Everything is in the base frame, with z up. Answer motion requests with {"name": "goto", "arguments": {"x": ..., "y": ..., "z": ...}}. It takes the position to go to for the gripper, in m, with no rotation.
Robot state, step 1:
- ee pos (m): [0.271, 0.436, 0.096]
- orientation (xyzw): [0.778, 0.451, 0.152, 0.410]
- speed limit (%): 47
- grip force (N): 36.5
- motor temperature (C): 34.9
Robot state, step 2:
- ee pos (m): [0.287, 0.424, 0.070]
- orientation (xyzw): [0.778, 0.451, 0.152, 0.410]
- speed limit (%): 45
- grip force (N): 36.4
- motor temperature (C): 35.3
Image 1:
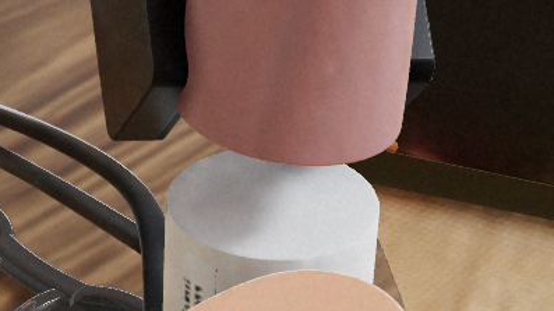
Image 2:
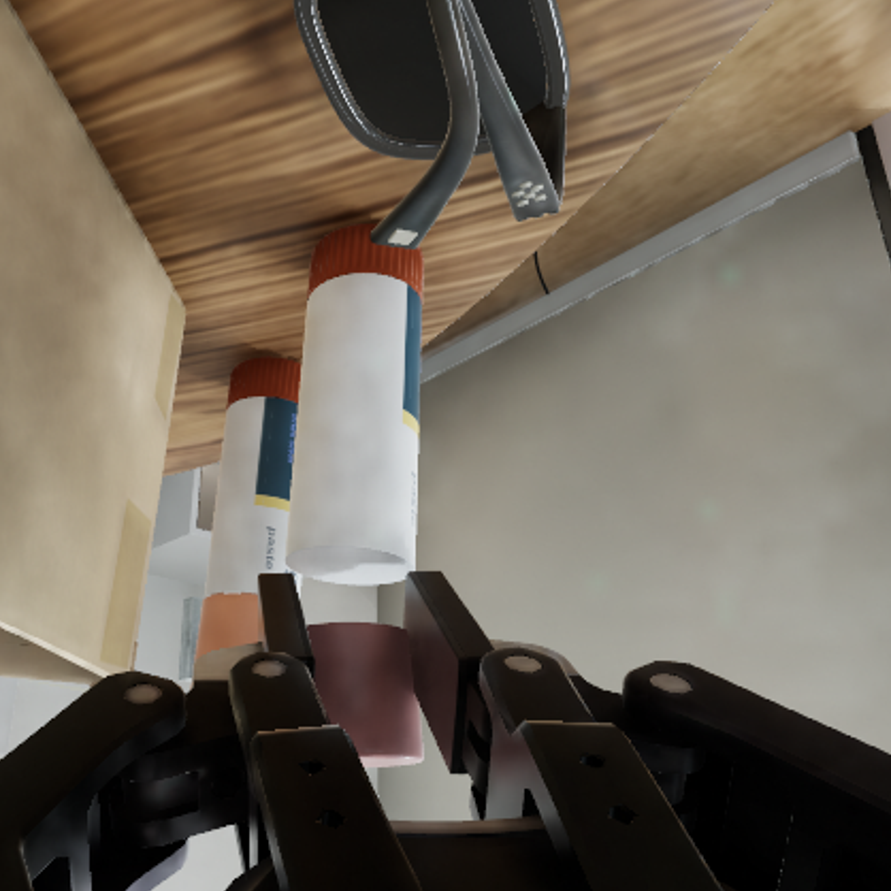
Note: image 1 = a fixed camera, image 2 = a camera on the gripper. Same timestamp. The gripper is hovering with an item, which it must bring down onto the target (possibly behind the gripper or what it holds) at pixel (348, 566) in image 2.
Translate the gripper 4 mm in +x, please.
{"name": "goto", "arguments": {"x": 0.291, "y": 0.424, "z": 0.070}}
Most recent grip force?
36.4 N
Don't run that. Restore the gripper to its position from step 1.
{"name": "goto", "arguments": {"x": 0.271, "y": 0.436, "z": 0.096}}
